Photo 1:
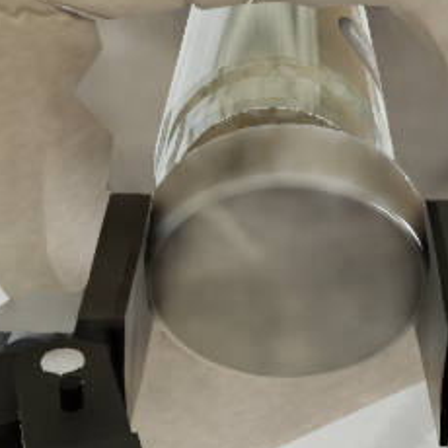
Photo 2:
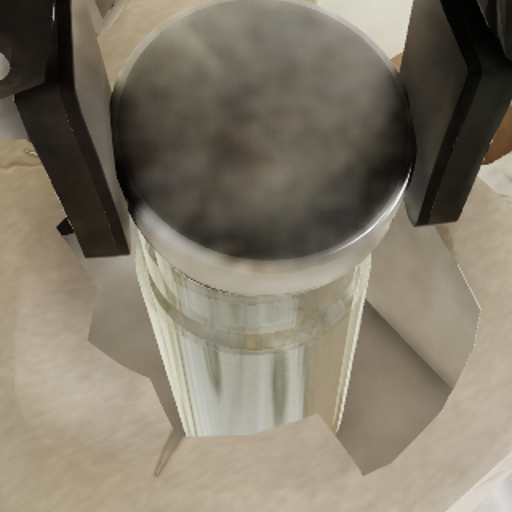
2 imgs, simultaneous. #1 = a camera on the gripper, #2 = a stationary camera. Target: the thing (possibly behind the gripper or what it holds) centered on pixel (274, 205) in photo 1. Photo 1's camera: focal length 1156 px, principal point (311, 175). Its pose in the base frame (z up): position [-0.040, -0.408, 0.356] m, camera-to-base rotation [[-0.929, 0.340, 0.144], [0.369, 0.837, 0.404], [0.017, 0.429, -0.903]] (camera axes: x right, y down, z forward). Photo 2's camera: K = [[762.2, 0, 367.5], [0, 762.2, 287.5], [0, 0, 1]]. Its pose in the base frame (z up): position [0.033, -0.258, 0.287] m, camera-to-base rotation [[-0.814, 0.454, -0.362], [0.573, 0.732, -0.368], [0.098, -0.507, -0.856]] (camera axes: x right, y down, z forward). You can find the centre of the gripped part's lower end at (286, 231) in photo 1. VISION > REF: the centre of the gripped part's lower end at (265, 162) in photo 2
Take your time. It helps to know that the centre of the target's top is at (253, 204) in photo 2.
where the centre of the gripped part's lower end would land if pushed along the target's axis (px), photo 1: (287, 203)
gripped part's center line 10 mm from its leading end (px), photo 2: (266, 132)
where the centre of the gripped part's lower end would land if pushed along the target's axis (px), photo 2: (266, 200)
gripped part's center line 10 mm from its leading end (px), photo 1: (286, 275)

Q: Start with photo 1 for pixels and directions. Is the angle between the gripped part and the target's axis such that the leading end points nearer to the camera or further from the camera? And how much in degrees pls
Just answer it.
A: 15° nearer
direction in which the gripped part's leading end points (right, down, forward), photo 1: [-0.01, -0.65, 0.76]
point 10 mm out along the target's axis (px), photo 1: (273, 233)
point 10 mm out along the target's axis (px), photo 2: (251, 166)

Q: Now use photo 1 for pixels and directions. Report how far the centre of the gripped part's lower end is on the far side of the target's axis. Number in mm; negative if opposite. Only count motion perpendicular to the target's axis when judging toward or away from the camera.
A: -0.4

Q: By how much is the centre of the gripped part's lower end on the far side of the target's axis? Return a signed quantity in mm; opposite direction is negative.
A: -0.4
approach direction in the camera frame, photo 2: [-0.10, 0.51, 0.86]
